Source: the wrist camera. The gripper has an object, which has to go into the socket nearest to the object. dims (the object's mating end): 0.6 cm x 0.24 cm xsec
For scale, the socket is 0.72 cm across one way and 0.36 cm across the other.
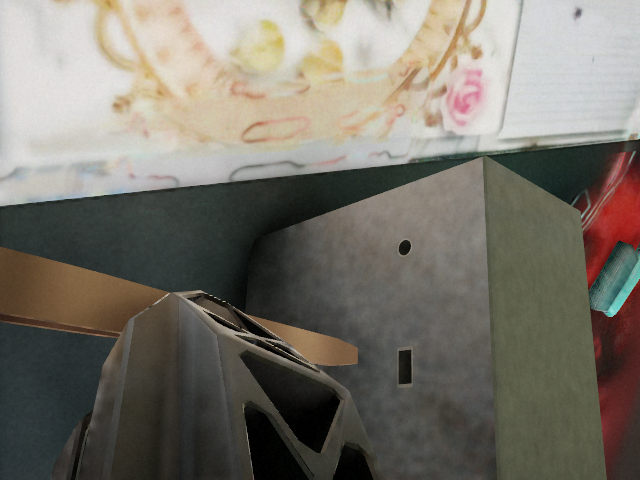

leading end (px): (353, 356)
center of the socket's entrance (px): (404, 366)
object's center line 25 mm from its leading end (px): (255, 336)
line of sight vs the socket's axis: 41°
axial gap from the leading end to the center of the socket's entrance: 1.3 cm
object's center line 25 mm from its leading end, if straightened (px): (256, 336)
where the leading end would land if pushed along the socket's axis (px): (395, 364)
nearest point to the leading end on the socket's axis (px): (363, 358)
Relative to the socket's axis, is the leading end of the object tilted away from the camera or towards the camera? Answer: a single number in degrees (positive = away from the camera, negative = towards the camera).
-1
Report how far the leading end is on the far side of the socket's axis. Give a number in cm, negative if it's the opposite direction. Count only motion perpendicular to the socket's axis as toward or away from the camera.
+0.3
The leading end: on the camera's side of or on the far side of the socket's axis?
far side
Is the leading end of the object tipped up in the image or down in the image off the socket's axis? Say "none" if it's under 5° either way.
none
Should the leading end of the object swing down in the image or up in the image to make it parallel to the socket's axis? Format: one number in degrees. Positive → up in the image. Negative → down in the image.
0
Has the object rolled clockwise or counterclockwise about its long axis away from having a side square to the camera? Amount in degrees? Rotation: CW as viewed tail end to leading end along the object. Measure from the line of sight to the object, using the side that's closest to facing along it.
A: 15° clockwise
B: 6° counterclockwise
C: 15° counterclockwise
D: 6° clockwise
C
